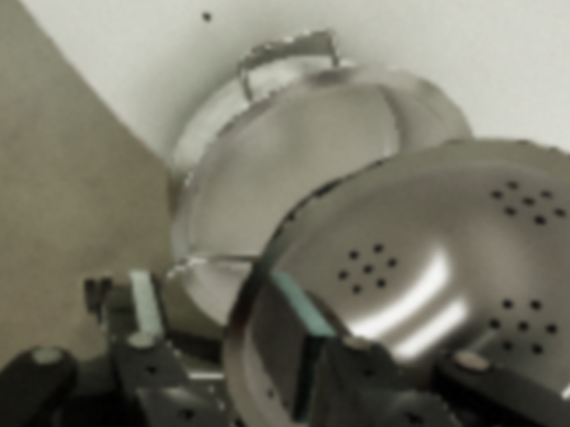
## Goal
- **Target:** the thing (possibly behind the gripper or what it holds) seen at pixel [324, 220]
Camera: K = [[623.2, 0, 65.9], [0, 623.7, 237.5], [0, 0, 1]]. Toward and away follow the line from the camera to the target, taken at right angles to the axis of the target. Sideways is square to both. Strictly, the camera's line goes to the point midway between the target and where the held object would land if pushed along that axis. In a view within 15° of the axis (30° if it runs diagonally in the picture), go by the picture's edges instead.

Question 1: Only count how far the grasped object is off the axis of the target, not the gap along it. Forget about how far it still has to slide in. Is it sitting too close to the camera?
No
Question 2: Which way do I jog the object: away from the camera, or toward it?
toward
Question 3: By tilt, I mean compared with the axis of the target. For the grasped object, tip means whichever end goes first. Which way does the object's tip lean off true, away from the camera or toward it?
Away
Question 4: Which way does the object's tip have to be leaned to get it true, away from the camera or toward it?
Toward
